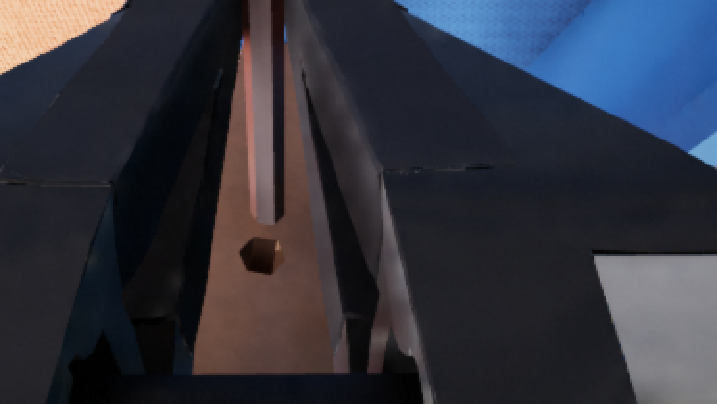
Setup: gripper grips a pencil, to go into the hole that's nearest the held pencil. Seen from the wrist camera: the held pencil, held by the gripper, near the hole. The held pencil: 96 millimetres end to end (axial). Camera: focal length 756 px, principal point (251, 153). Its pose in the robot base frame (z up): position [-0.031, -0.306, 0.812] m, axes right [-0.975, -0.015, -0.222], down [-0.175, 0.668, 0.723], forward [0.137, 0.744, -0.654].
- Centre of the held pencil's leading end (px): (267, 214)
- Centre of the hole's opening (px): (262, 255)
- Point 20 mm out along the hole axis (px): (269, 198)
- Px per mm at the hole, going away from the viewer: 3.9
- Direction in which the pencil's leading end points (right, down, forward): [0.02, 0.74, 0.67]
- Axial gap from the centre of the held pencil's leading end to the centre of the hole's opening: 14.6 mm
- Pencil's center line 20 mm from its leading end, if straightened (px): (275, 148)
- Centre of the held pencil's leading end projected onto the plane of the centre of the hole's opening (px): (262, 254)

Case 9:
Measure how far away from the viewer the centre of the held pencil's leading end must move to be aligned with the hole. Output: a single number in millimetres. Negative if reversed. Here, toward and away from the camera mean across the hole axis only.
-0.2

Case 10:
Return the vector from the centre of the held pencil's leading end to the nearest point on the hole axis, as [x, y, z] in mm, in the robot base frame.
[0.1, 0.0, 0.2]

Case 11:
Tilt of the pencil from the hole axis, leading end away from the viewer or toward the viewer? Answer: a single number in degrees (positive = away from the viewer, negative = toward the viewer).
-6

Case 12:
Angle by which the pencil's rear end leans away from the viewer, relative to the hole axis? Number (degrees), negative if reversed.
6

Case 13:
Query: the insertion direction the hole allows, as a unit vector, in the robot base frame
[0.04, 1.00, 0.00]

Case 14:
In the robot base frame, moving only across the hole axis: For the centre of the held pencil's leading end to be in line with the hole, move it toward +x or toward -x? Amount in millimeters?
0.1 mm +x

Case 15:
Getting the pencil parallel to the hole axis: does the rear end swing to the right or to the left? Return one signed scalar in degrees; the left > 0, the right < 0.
-5

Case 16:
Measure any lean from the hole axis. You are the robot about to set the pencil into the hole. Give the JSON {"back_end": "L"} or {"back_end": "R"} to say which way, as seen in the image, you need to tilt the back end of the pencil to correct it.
{"back_end": "R"}
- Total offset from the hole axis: 0.2 mm
